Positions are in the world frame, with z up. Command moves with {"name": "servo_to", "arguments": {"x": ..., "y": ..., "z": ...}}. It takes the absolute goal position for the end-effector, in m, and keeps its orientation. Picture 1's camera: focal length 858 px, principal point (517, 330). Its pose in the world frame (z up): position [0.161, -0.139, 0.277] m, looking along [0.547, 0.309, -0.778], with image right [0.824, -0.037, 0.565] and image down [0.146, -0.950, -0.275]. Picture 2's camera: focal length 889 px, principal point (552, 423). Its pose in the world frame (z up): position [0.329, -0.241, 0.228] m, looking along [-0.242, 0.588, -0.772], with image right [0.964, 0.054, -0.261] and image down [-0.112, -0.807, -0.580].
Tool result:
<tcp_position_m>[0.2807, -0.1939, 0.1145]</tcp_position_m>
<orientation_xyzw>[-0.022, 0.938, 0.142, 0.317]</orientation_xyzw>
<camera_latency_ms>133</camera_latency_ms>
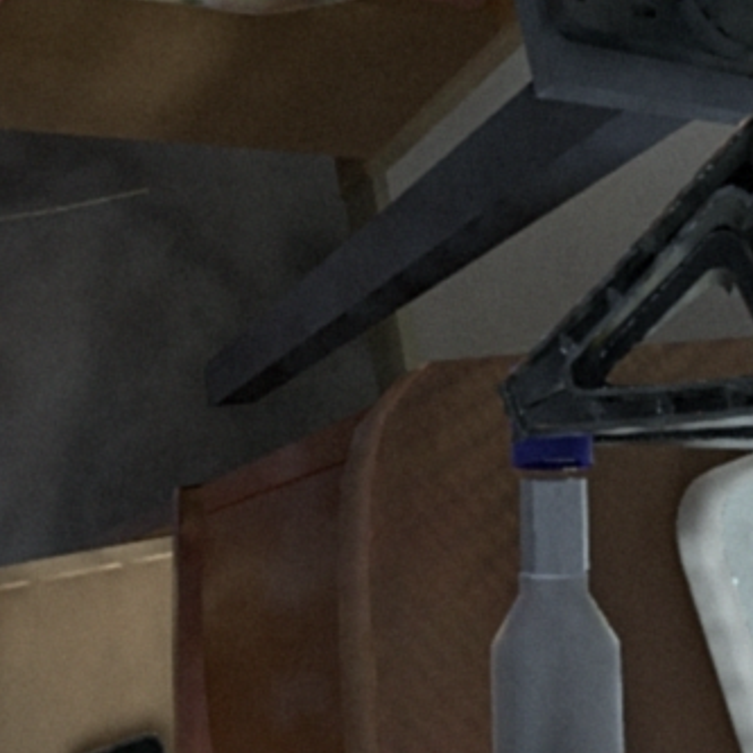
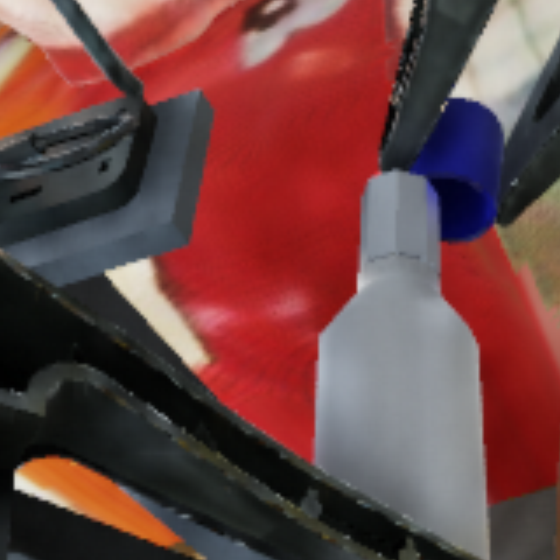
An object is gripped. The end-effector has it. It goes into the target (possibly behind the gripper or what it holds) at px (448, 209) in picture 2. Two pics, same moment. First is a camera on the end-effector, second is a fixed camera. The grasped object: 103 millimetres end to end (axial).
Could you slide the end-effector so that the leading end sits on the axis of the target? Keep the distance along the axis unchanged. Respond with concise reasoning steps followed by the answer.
Now at [0.2807, -0.1939, 0.1145]
Move by [0.0059, 0.0003, -0.0081]
x: 0.2807 + 0.0059 = 0.2866
y: -0.1939 + 0.0003 = -0.1936
z: 0.1145 - 0.0081 = 0.1064
Answer: {"name": "servo_to", "arguments": {"x": 0.2866, "y": -0.1936, "z": 0.1064}}
